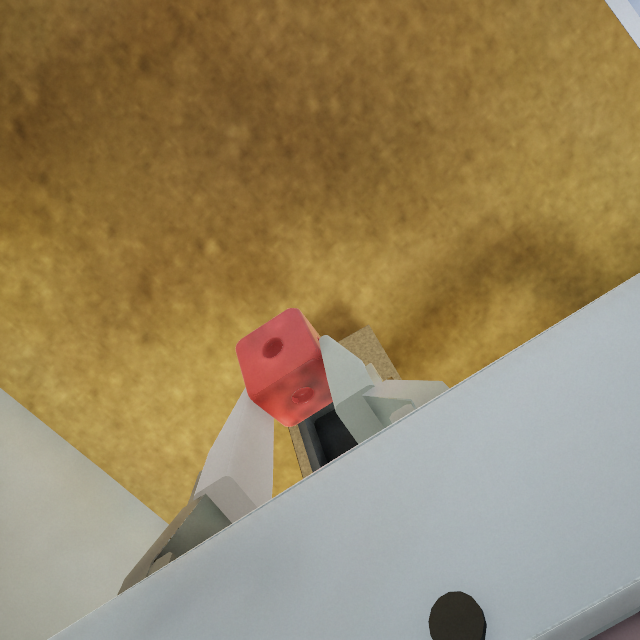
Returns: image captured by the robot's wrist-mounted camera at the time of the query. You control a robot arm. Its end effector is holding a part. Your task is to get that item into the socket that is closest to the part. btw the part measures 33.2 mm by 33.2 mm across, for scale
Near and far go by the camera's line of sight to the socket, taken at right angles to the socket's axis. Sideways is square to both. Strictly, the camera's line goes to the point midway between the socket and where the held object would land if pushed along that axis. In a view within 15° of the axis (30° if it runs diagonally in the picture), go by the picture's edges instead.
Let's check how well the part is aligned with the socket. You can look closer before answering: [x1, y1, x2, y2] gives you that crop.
[220, 270, 450, 500]
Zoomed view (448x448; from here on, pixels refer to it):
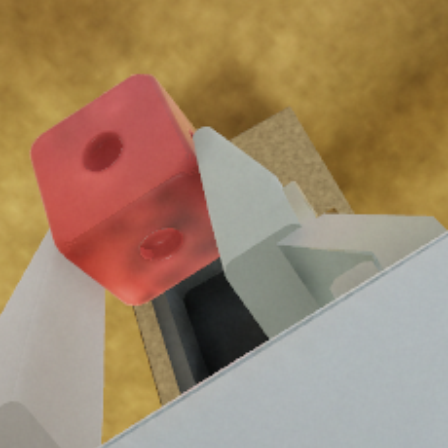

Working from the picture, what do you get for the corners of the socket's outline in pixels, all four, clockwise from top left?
(158, 272), (271, 210), (326, 322), (197, 391)

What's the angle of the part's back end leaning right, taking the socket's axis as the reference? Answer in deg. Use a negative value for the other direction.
-1

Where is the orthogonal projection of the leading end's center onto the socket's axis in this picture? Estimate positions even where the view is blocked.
(182, 236)

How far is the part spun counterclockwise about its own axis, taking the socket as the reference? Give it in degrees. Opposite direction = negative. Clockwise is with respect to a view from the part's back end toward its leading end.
3

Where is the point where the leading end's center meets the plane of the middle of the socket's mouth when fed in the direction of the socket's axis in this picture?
(226, 283)

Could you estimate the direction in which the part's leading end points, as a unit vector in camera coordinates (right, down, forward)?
[0.42, 0.57, 0.70]

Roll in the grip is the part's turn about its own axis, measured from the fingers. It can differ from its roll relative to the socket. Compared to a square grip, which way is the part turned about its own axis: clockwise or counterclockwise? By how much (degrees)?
0°

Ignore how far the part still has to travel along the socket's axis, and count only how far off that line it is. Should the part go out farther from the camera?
No

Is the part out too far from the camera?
Yes

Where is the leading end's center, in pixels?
(172, 223)

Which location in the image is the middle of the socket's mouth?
(236, 295)

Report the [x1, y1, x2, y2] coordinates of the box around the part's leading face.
[98, 142, 256, 314]

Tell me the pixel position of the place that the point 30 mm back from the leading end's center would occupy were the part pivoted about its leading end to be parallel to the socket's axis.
(111, 156)

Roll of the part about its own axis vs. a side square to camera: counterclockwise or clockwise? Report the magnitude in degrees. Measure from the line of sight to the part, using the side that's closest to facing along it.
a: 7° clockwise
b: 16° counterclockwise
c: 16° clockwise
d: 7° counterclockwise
c

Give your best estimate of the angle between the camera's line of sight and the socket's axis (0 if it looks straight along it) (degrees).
32°

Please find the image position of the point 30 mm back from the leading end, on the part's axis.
(108, 158)
